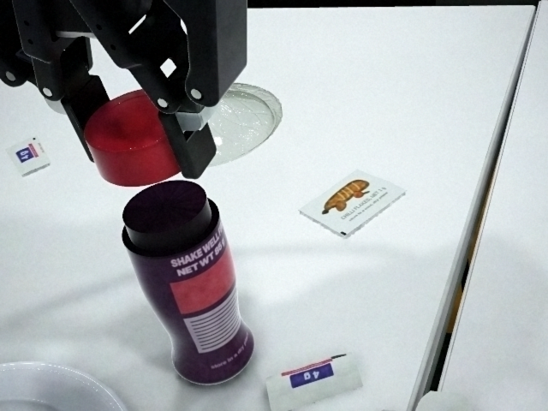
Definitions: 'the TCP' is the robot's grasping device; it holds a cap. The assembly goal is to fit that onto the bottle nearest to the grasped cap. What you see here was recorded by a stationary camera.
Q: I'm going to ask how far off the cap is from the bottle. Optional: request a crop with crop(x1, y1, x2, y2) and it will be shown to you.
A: crop(30, 70, 260, 300)
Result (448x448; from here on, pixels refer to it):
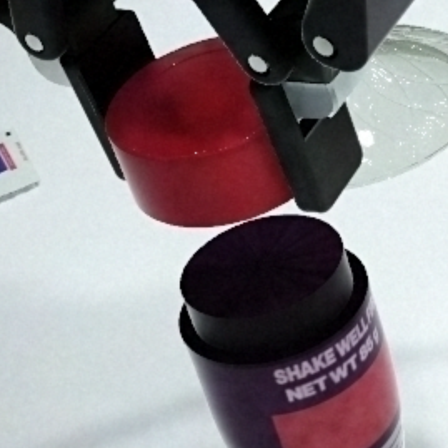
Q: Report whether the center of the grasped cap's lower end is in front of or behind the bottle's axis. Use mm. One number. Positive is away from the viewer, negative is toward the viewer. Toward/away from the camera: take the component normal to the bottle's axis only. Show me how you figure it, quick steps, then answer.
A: Lower end at [234, 161], bottle at [261, 264]
Gap along the axis ≈ 32.7 mm
Pushed straight on, it lands at [270, 270]
Its miss has a component of 8.4 px toward the viewer
Scale that way ≈ 2.26 px/mm
Offset = 8.4 / 2.26 = 3.7 mm
Answer: -3.7
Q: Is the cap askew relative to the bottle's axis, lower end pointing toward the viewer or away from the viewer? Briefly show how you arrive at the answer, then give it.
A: If it were straight, the cap would be seen about 60° from end-on
It's seen about 57° from end-on
Its upper end leans 60 - 57 = 3° toward the viewer, so its lower end points away from the viewer
Answer: away
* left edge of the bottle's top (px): [179, 291]
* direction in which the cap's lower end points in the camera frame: [0.19, 0.75, 0.63]
